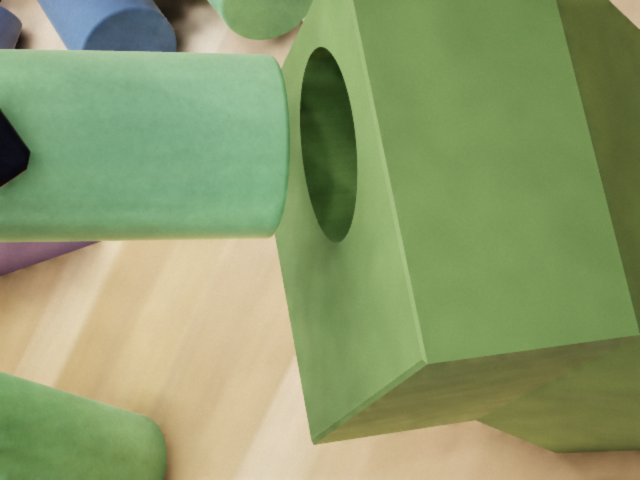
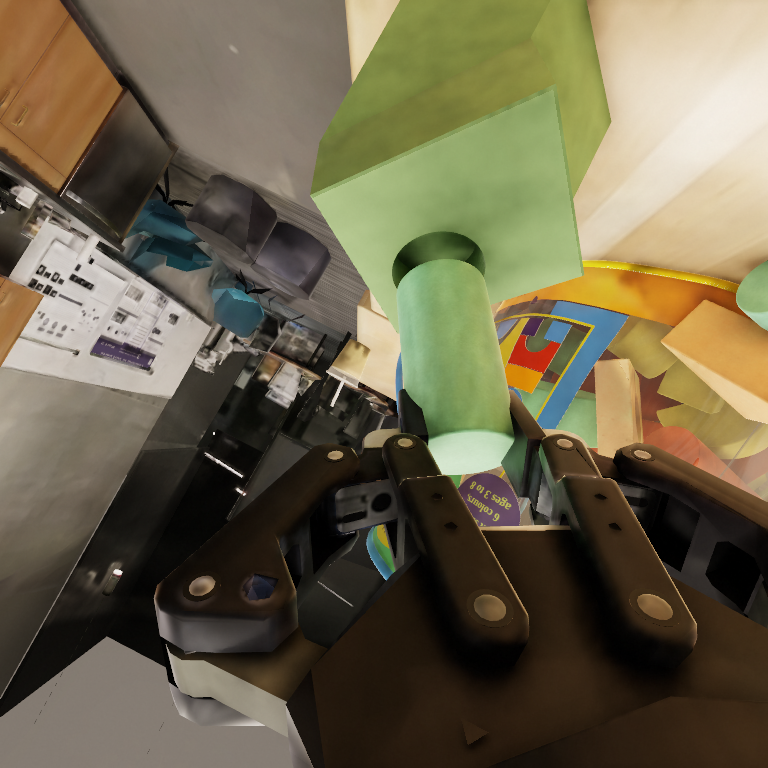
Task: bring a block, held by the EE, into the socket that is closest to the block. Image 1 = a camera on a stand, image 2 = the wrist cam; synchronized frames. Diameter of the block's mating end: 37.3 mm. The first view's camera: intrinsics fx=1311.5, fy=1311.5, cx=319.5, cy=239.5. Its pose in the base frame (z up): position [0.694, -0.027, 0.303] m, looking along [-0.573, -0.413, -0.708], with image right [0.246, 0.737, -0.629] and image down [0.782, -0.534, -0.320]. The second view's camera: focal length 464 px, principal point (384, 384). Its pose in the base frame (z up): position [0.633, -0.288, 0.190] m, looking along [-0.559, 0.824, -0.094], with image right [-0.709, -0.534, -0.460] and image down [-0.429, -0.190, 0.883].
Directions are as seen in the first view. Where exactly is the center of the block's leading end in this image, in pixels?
(271, 147)

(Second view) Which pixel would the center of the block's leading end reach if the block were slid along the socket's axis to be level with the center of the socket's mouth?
(438, 273)

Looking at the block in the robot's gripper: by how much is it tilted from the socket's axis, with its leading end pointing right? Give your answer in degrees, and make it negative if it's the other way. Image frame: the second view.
-1

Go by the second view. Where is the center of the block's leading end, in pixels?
(440, 291)

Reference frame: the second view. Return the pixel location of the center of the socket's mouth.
(438, 271)

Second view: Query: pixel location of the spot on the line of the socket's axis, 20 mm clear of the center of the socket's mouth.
(441, 304)

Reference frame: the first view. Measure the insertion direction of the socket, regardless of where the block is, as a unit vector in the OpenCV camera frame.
[0.96, -0.10, 0.27]

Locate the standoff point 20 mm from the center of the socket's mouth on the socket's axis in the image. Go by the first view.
(231, 154)

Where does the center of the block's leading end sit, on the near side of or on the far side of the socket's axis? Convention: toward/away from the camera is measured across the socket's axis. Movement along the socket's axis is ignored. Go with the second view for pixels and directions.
far side

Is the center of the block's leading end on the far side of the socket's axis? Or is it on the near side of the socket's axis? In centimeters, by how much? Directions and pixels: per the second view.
0.1 cm to the far side

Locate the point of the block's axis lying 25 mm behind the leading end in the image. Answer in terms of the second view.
(446, 339)

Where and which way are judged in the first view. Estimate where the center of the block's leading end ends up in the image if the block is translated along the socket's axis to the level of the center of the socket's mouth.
(326, 142)

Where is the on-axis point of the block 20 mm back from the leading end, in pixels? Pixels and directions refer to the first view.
(172, 145)

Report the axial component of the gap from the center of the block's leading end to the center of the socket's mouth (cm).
1.2

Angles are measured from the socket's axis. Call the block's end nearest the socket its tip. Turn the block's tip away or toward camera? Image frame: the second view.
away

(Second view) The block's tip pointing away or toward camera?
toward

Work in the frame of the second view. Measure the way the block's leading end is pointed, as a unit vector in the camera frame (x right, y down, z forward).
[-0.03, -0.85, 0.53]

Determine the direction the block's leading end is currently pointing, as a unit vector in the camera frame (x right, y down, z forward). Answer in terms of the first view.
[0.97, -0.01, 0.25]

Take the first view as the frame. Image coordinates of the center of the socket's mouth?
(326, 145)
